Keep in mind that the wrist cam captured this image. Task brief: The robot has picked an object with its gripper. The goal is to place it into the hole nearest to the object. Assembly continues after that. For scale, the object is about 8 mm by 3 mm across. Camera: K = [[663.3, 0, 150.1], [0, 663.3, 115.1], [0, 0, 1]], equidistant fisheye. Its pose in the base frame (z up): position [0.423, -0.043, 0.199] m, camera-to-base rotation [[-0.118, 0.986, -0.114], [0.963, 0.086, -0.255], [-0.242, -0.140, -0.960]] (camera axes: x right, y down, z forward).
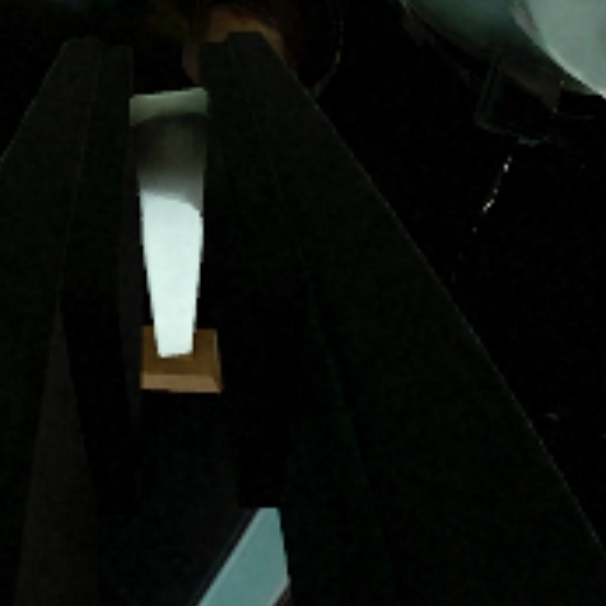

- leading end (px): (174, 348)
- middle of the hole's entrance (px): (177, 349)
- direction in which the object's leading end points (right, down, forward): [0.04, 0.52, 0.85]
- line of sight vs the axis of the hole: 13°

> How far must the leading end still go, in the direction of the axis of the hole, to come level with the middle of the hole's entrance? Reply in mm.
Can't tell exactly from nearly end-on: about 0 to 11 mm. A look from the side would settle it.
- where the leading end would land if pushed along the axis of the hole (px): (175, 350)
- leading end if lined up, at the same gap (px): (175, 346)

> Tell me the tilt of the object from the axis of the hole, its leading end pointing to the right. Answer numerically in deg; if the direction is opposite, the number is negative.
-7

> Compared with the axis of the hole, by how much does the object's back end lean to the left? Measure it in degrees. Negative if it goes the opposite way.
-7

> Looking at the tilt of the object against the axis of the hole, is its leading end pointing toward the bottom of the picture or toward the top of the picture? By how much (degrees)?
0°

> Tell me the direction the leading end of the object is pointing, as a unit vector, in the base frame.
[0.41, -0.14, -0.90]

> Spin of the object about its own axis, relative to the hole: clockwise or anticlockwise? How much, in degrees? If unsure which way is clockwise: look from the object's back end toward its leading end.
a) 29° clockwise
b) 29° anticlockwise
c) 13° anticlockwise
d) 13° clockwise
c

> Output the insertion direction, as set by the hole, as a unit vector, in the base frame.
[0.39, -0.02, -0.92]

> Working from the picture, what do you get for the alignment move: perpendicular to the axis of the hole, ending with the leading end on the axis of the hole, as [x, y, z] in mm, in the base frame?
[-0.4, 0.2, -0.2]
